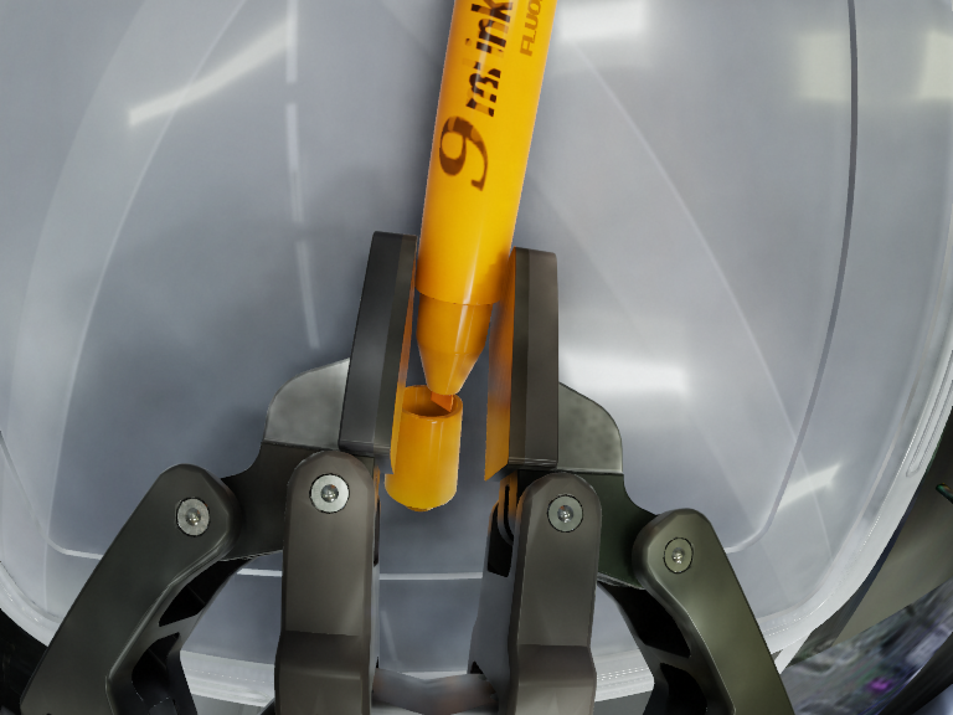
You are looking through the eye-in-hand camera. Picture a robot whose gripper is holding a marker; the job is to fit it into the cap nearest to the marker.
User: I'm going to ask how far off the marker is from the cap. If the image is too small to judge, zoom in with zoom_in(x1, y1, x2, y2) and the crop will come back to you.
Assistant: zoom_in(350, 270, 570, 490)
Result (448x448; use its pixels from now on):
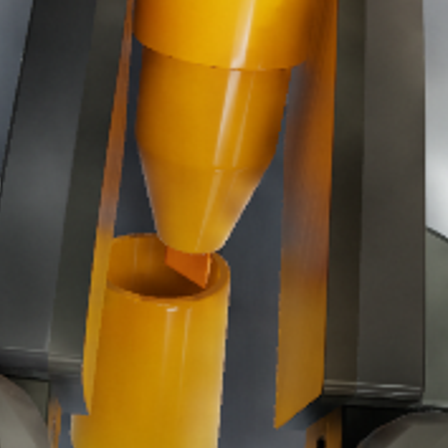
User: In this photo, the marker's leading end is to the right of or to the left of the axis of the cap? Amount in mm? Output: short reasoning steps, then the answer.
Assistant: Leading end at (190, 281), cap at (159, 266)
Gap along the axis ≈ 2.2 mm
Pushed straight in, it lands at (188, 299)
Its miss has a component of 32.0 px right
Scale that way ≈ 9.22 px/mm
Offset = 32.0 / 9.22 = 3.5 mm
=> right, 3.5 mm
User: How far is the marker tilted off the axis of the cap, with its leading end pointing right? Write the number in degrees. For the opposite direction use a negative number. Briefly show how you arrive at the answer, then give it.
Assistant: Leading end at (190, 281)
20 mm back along its center line: (216, 102)
If it were straight, that would be at (210, 101)
The difference has a component of 5.9 px right
At about 10.42 px/mm, that's 5.9 / 10.42 = 0.6 mm
Its tail end leans asin(0.6 / 20) = 2° that way, so its leading end points left
=> -2
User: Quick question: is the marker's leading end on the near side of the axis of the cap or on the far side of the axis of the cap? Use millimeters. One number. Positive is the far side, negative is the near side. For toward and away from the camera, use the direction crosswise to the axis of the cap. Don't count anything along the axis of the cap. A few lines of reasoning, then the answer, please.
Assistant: Leading end at (190, 281), cap at (159, 266)
Gap along the axis ≈ 2.2 mm
Pushed straight in, it lands at (188, 299)
Its miss has a component of 30.0 px to the near side
Scale that way ≈ 4.65 px/mm
Offset = 30.0 / 4.65 = 6.5 mm
=> -6.5
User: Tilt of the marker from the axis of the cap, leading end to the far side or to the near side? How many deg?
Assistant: 0°
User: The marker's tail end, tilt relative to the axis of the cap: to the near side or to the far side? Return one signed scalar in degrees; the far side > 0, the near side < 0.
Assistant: 0
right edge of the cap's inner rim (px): (220, 272)
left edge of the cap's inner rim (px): (98, 259)
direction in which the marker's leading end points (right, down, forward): [-0.16, 0.90, 0.40]
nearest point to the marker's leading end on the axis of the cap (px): (161, 248)
